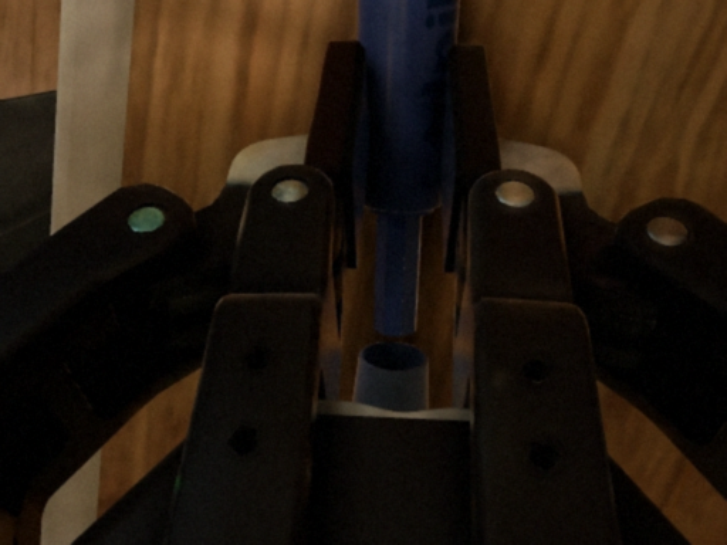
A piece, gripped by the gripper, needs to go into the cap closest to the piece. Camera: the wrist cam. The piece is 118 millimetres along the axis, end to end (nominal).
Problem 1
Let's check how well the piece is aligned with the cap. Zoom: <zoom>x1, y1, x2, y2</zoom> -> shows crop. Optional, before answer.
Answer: <zoom>310, 180, 560, 430</zoom>
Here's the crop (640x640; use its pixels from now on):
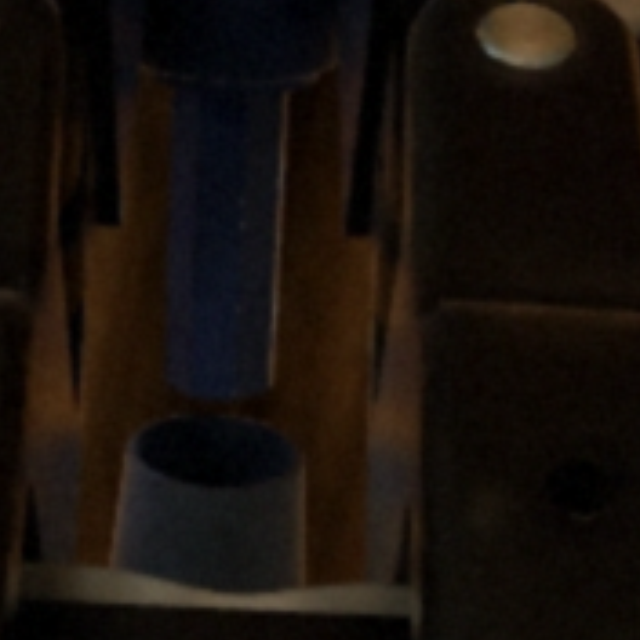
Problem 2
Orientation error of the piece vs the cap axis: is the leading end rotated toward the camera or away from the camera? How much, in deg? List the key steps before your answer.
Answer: Leading end at [219, 378]
20 mm back along its center line: [229, 139]
If it were straight, that would be at [236, 139]
The difference has a component of 0.0 px away from the camera
At about 3.55 px/mm, that's 0.0 / 3.55 = 0.0 mm
Its back end leans asin(0.0 / 20) = 0° that way
Answer: 0 degrees
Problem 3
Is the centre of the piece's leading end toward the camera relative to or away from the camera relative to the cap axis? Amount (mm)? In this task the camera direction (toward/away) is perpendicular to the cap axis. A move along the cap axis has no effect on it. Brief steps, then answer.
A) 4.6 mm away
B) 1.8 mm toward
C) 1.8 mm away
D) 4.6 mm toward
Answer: Leading end at [219, 378], cap at [215, 450]
Gap along the axis ≈ 7.3 mm
Pushed straight in, it lands at [213, 459]
Its miss has a component of 9.5 px toward the camera
Scale that way ≈ 5.38 px/mm
Offset = 9.5 / 5.38 = 1.8 mm
Answer: B
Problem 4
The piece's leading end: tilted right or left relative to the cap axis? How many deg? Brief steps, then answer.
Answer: Leading end at [219, 378]
20 mm back along its center line: [229, 139]
If it were straight, that would be at [236, 139]
The difference has a component of 7.2 px left
At about 13.01 px/mm, that's 7.2 / 13.01 = 0.6 mm
Its back end leans asin(0.6 / 20) = 2° that way, so its leading end points right
Answer: 2 degrees right
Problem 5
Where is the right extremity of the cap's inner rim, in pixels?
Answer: [296, 456]
